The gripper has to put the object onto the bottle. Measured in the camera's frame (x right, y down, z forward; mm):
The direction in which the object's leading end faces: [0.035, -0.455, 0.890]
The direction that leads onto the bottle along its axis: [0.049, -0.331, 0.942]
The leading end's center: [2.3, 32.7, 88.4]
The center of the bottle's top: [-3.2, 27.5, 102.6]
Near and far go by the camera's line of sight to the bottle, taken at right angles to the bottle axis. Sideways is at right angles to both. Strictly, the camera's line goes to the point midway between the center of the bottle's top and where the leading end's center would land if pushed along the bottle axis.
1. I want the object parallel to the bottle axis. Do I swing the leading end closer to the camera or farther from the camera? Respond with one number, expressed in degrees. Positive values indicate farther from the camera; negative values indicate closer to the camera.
8
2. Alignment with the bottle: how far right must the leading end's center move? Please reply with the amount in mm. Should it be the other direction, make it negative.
-6.2
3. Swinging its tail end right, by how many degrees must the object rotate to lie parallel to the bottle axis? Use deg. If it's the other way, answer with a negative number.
-1
